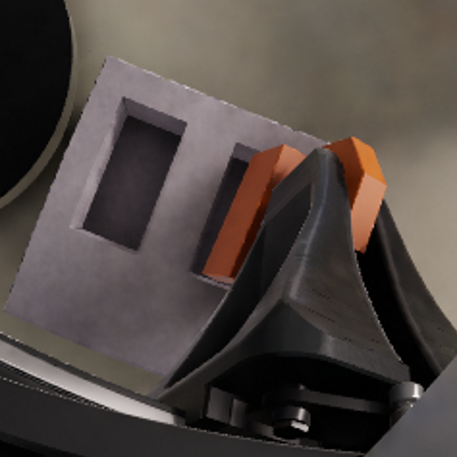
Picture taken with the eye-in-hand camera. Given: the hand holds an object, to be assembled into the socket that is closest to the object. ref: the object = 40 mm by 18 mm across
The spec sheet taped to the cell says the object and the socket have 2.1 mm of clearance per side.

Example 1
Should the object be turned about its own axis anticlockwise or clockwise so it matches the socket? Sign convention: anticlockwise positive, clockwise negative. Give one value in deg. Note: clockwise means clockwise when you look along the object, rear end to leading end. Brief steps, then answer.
Across its leading end, its midline runs from [227, 286] to [277, 167]
Matched to the socket, that would run from [232, 288] to [272, 165]
So it's rolled about 5° clockwise
Answer: 5

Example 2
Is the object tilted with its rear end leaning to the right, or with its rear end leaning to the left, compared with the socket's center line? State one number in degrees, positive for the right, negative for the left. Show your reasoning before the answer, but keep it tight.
Leading end at [253, 225]
50 mm back along its center line: [342, 215]
If it were straight, that would be at [285, 221]
The difference has a component of 58.8 px to the right
At about 4.31 px/mm, that's 58.8 / 4.31 = 13.6 mm
Its rear end leans asin(13.6 / 50) = 16° that way, so its leading end points to the left
Answer: 16

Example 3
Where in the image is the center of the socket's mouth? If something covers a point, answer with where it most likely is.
[245, 220]

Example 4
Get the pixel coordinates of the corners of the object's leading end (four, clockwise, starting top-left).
[253, 154], [300, 180], [253, 297], [201, 273]

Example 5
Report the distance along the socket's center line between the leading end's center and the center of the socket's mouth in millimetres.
Can't tell exactly from nearly end-on: roughly 0 to 12 mm. A look from the side would settle it.

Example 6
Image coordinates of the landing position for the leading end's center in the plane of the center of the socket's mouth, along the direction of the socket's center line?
[250, 225]
